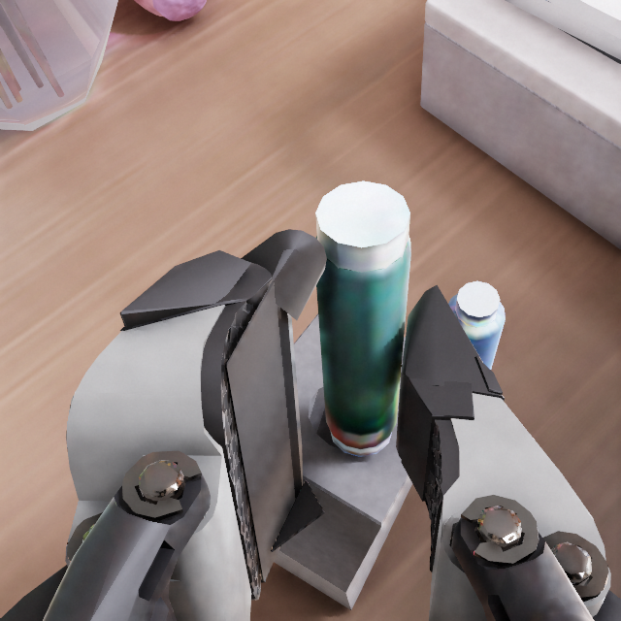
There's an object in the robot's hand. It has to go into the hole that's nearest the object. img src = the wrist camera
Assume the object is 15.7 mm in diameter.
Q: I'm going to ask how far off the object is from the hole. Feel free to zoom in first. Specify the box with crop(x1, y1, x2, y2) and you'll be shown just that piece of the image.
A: crop(250, 190, 610, 550)
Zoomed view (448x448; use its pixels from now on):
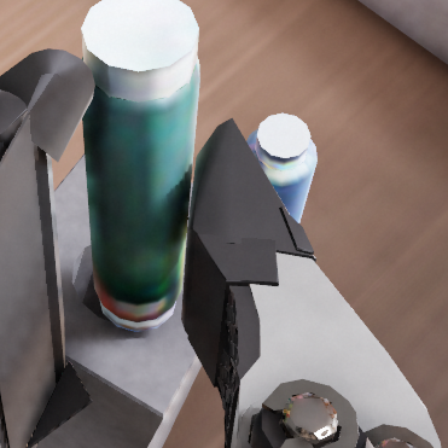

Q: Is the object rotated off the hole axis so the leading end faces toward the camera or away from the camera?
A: Away

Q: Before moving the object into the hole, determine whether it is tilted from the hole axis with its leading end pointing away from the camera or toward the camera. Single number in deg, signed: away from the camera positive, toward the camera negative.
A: 8.3

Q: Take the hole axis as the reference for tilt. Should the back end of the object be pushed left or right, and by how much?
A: Right, 10.3°

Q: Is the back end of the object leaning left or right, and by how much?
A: Left, 10.3°

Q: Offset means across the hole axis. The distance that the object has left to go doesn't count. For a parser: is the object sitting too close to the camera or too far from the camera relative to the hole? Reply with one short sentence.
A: It is too close to the camera.

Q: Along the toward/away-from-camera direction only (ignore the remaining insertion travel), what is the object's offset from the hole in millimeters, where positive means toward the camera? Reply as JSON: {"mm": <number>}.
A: {"mm": 4.4}
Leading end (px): (137, 296)
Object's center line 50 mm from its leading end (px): (139, 118)
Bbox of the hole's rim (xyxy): [72, 238, 173, 325]
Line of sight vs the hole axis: 36.1°
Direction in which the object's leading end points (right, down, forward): [0.05, 0.62, 0.79]
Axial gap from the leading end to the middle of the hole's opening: 3.2 mm
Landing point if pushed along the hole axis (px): (134, 305)
